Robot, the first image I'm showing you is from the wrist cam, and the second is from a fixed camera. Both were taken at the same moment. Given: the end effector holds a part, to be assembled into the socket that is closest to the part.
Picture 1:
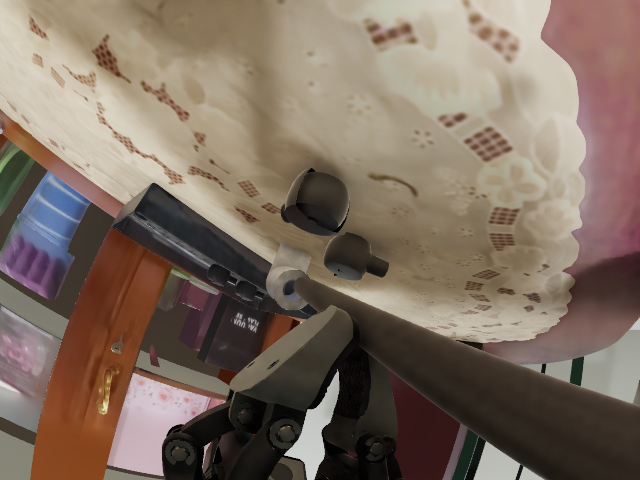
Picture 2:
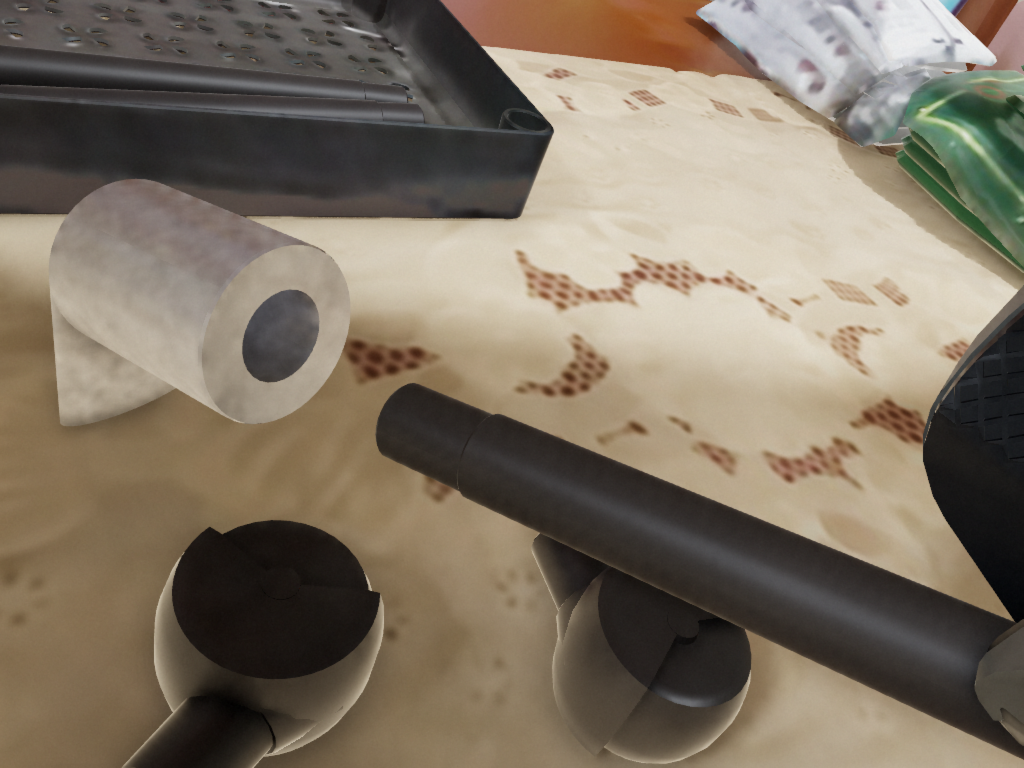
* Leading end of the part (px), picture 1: [302, 285]
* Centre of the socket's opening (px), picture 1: [293, 290]
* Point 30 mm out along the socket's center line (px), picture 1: [302, 295]
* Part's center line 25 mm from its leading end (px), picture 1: [310, 290]
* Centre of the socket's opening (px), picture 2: [282, 336]
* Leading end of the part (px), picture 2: [399, 419]
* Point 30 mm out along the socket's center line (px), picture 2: [415, 402]
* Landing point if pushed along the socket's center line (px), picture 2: [291, 364]
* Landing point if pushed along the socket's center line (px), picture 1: [294, 282]
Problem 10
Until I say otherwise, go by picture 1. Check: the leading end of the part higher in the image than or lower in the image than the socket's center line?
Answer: Higher
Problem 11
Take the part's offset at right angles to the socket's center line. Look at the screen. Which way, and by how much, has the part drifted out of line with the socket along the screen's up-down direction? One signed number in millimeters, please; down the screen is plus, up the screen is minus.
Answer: -6.2 mm
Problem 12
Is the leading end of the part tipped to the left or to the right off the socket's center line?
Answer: Right
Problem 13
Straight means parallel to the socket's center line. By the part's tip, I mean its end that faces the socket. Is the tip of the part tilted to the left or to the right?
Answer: The tip is tilted to the right.
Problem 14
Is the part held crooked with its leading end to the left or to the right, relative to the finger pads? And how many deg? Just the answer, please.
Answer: 1° left
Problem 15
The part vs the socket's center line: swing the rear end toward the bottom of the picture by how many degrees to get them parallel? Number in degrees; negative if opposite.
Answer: 0
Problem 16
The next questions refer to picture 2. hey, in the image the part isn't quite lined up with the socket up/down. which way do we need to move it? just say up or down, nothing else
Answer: up
